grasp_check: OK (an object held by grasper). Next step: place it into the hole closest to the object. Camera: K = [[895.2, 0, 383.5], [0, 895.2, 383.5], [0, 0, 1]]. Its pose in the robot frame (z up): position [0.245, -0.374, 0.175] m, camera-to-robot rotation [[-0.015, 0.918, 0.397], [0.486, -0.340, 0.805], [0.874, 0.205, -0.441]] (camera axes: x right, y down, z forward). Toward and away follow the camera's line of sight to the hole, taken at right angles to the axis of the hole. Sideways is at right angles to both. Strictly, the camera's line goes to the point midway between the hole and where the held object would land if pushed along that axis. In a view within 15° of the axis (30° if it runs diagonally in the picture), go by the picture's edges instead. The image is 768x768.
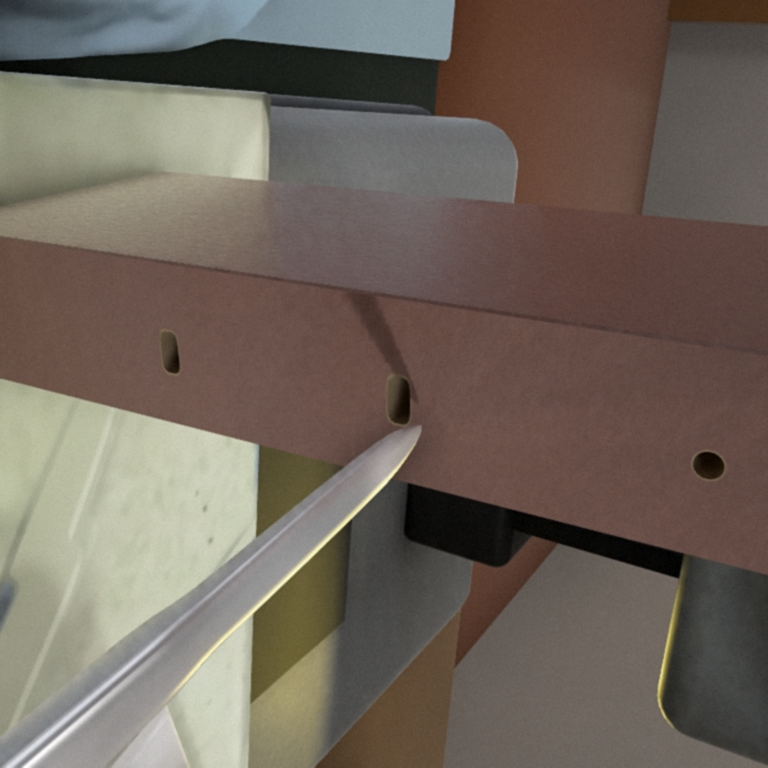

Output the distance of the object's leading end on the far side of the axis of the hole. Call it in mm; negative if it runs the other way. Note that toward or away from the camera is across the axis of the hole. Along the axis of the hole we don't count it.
-1.8

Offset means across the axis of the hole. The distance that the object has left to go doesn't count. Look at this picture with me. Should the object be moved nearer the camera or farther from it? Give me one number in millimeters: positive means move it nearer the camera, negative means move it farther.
-1.8 mm
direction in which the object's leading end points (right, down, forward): [0.40, -0.28, 0.87]
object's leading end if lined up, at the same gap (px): (389, 407)

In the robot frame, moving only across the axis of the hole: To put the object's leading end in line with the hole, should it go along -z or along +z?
-z

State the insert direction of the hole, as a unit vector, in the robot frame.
[0.00, 1.00, 0.00]
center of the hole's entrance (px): (398, 400)

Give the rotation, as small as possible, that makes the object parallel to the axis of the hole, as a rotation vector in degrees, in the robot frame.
[5, 0, 5]

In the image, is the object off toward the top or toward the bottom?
Bottom

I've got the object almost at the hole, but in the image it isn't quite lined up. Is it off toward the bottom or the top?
bottom

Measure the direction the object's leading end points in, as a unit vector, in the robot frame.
[0.08, 0.99, -0.09]
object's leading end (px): (420, 428)

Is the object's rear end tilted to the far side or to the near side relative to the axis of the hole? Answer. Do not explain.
near side

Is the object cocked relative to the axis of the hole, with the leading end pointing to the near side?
no
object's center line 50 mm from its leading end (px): (175, 645)
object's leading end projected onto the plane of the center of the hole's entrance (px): (429, 420)
